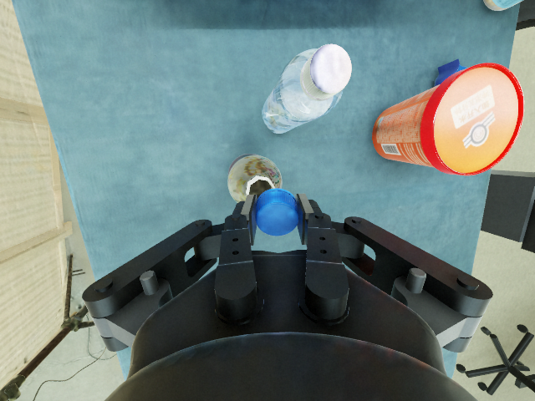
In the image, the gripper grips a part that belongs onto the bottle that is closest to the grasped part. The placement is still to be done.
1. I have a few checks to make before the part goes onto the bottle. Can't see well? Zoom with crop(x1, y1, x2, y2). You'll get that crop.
crop(220, 160, 320, 260)
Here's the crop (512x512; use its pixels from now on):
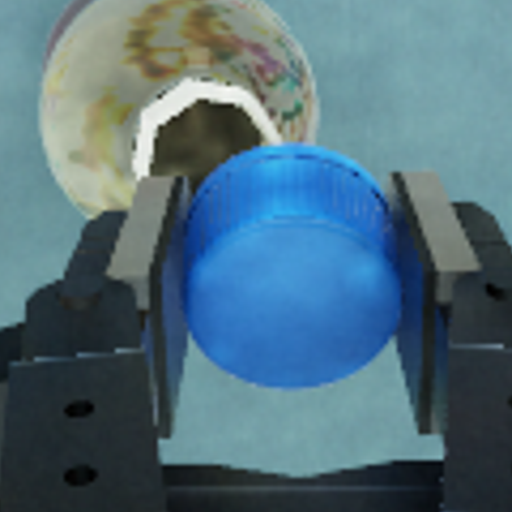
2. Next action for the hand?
Swing the part's rear end 9° right and 19° up in the image, pivoting on its leading end. Move the part 8.3 mm left and 6.5 mm up in the image. Then slide it straight on.
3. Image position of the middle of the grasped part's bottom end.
(288, 234)
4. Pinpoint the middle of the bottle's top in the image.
(212, 163)
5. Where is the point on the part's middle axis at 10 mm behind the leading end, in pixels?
(290, 274)
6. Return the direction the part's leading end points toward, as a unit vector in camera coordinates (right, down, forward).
[0.01, -0.53, 0.85]
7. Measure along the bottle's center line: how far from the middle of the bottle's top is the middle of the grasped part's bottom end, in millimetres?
Hard to tell when looking along the axis: probably 17 to 36 mm. A side view would help.
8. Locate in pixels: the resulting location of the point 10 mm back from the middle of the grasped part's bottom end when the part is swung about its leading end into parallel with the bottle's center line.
(302, 252)
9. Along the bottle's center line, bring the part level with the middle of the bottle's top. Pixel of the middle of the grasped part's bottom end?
(261, 201)
